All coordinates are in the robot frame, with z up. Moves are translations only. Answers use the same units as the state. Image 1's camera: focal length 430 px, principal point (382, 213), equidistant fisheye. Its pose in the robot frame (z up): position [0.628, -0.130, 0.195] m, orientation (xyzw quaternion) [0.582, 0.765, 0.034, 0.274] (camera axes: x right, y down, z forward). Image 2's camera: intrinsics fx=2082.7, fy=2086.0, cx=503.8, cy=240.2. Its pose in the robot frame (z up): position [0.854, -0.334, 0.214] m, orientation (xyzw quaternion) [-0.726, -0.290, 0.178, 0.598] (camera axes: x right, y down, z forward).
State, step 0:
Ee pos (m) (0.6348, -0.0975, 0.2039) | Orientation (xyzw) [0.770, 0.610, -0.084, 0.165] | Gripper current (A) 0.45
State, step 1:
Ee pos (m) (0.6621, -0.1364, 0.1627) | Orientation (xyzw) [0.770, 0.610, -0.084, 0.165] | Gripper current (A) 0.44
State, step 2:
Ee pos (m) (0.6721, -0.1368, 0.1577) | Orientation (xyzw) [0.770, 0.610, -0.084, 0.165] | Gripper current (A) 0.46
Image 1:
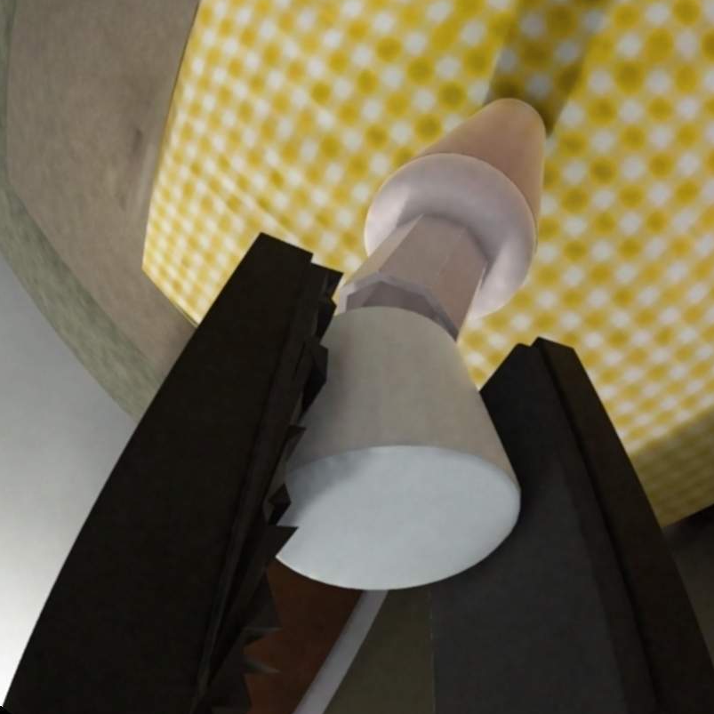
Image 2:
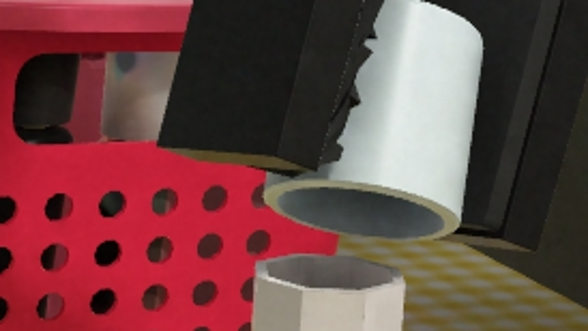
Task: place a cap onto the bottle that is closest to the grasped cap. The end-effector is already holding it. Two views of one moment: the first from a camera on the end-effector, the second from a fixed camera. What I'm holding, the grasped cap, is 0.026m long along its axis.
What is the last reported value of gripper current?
0.46 A
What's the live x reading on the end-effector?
0.6721 m
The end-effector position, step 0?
(0.6348, -0.0975, 0.2039)
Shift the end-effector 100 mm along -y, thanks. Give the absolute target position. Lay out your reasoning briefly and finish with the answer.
Now at (0.6721, -0.1368, 0.1577)
Move by (0.0000, -0.1000, 0.0000)
x: 0.6721 + 0.0000 = 0.6721
y: -0.1368 - 0.1000 = -0.2368
z: 0.1577 + 0.0000 = 0.1577
Final answer: (0.6721, -0.2368, 0.1577)
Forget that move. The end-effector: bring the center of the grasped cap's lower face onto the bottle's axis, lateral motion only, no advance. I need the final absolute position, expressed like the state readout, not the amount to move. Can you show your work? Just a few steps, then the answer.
Now at (0.6721, -0.1368, 0.1577)
Move by (-0.0033, -0.0015, 0.0000)
x: 0.6721 - 0.0033 = 0.6688
y: -0.1368 - 0.0015 = -0.1383
z: 0.1577 + 0.0000 = 0.1577
Final answer: (0.6688, -0.1383, 0.1577)
